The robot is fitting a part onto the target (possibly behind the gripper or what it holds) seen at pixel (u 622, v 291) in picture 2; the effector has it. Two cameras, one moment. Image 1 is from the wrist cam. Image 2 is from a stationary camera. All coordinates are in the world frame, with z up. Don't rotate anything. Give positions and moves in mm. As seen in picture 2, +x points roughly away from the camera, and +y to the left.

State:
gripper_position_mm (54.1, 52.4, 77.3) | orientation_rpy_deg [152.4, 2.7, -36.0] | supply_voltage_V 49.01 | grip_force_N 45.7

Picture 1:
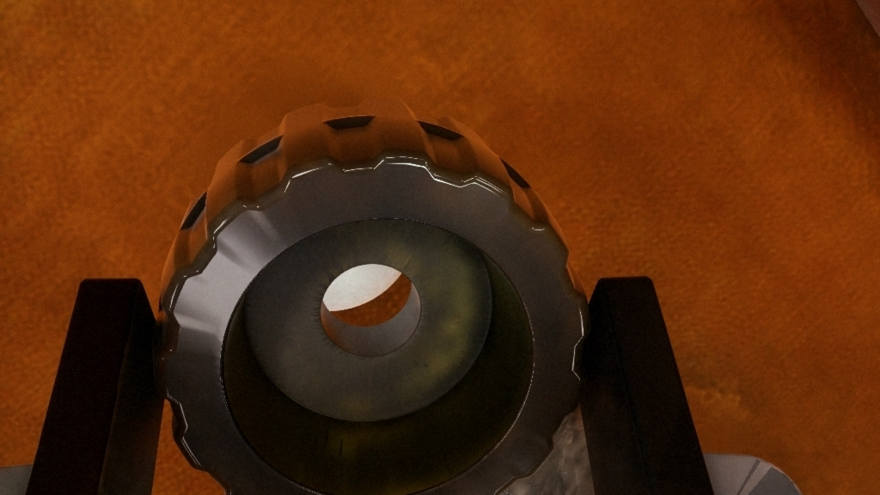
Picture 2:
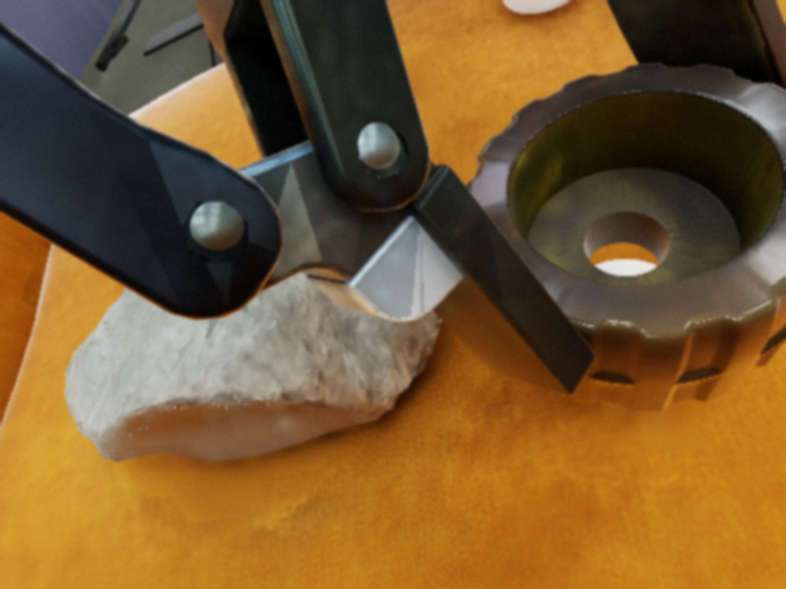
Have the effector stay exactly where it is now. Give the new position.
(54.1, 52.4, 77.3)
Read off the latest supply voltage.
49.01 V
